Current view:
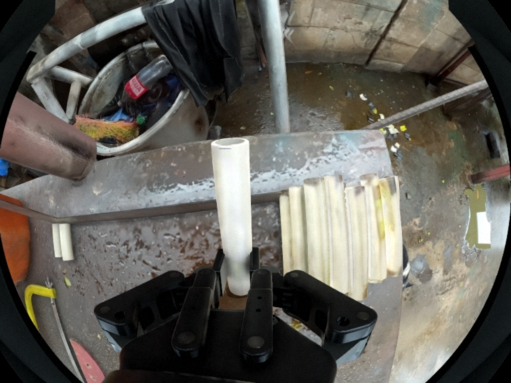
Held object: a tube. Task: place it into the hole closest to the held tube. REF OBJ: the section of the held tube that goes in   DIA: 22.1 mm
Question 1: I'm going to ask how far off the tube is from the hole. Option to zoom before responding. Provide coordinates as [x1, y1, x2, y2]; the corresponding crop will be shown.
[190, 190, 340, 340]
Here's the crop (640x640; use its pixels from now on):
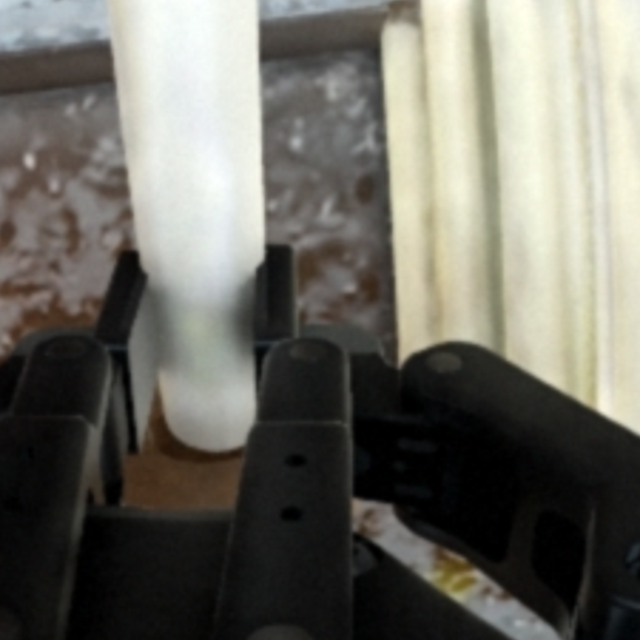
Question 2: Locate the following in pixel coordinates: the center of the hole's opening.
[210, 429]
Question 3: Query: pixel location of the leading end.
[217, 411]
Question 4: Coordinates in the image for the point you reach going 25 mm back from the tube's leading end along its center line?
[209, 331]
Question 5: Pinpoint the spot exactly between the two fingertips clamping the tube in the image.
[209, 295]
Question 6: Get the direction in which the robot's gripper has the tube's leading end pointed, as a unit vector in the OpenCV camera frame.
[0.02, 0.90, 0.43]
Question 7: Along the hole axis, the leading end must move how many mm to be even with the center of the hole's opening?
8 mm
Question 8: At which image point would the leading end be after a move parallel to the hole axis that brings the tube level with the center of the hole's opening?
[220, 441]
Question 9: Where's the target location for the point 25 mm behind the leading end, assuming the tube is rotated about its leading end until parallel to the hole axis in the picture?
[207, 304]
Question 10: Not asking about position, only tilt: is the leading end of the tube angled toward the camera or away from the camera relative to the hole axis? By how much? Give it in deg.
21.8° away
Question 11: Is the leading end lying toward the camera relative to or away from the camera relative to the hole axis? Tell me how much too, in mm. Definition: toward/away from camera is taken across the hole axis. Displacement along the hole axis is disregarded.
5 mm toward
